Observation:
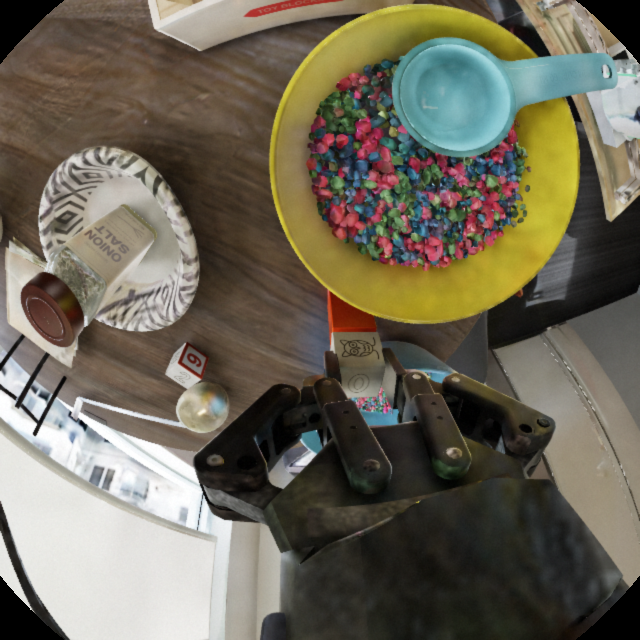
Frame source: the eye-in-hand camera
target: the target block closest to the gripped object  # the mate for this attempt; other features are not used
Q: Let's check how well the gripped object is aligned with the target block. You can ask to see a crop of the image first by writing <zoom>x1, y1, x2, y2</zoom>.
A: <zoom>300, 300, 400, 400</zoom>
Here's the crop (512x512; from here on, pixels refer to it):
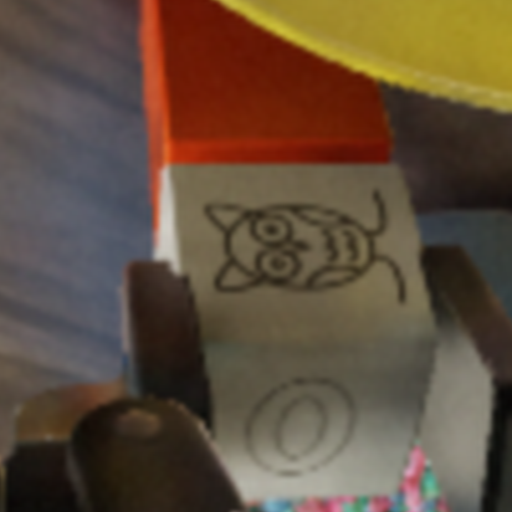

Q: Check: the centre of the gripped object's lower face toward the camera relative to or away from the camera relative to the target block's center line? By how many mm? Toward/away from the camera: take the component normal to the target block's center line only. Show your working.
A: Leading end at [270, 246], target block at [272, 226]
Gap along the axis ≈ 1.7 mm
Pushed straight on, it lands at [268, 237]
Its miss has a component of 9.5 px away from the camera
Scale that way ≈ 5.46 px/mm
Offset = 9.5 / 5.46 = 1.7 mm
Final answer: 1.7 mm away

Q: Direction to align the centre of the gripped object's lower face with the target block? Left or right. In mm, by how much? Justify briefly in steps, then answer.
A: Leading end at [270, 246], target block at [272, 226]
Gap along the axis ≈ 1.7 mm
Pushed straight on, it lands at [268, 237]
Its miss has a component of 5.4 px left
Scale that way ≈ 7.72 px/mm
Offset = 5.4 / 7.72 = 0.7 mm
Final answer: 0.7 mm right

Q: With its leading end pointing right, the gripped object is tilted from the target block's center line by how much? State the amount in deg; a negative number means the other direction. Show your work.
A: Leading end at [270, 246]
20 mm back along its center line: [289, 364]
If it were straight, that would be at [287, 364]
The difference has a component of 2.3 px right
At about 8.38 px/mm, that's 2.3 / 8.38 = 0.3 mm
Its back end leans asin(0.3 / 20) = 1° that way, so its leading end points left
Final answer: -1
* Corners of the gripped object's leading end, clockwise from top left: [162, 160], [401, 159], [363, 321], [148, 325]
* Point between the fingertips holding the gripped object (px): [287, 328]
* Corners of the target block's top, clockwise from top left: [164, 144], [396, 140], [368, 299], [158, 305]
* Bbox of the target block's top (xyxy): [158, 140, 396, 305]
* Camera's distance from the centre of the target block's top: 18.7 cm
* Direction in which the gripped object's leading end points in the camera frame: [-0.04, -0.63, 0.77]
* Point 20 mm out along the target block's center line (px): [290, 343]
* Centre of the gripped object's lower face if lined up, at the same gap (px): [274, 236]
